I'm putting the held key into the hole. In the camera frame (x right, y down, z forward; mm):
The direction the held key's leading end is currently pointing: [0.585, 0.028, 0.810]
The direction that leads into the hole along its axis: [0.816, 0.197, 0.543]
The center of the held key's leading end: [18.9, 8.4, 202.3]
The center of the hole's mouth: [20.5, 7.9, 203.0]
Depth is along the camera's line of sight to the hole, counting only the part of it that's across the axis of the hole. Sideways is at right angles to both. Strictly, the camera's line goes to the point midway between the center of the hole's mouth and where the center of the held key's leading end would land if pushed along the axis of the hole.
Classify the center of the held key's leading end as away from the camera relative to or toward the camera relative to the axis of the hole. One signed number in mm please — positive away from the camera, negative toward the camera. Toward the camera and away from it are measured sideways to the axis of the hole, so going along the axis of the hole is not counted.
0

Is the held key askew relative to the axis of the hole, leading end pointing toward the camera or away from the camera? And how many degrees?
Away, 22°

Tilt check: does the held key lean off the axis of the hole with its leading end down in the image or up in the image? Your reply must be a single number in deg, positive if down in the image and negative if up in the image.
-7

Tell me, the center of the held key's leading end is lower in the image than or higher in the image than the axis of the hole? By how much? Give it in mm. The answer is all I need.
Lower, 1 mm
